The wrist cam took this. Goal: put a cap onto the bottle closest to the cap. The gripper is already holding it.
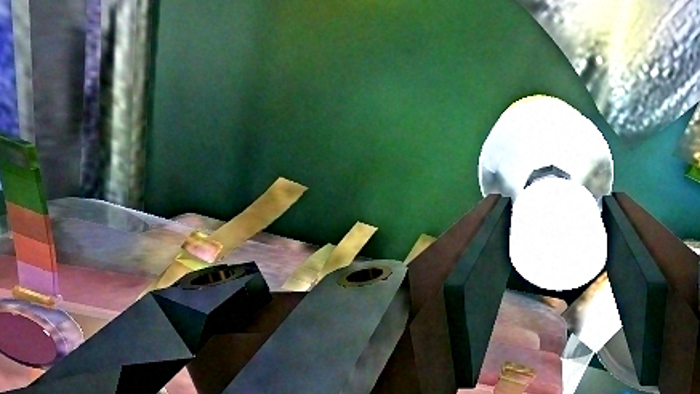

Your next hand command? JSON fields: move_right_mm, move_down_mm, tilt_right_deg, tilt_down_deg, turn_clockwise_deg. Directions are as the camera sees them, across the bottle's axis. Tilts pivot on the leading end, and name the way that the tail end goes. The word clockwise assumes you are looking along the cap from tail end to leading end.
{"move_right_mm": -2.2, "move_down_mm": 2.7, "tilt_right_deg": 0, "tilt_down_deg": -12, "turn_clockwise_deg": 0}
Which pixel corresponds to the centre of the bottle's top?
[549, 199]
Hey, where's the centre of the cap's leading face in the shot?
[555, 219]
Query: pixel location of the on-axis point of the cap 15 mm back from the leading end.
[556, 245]
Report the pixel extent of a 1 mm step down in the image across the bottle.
2.3
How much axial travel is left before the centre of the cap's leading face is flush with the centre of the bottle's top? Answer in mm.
Can't tell exactly when looking along the axis: roughly 32 to 48 mm. A look from the side would help.
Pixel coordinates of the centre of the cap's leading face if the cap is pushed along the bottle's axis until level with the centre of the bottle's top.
[554, 192]
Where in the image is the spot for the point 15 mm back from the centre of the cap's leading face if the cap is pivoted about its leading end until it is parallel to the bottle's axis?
[556, 235]
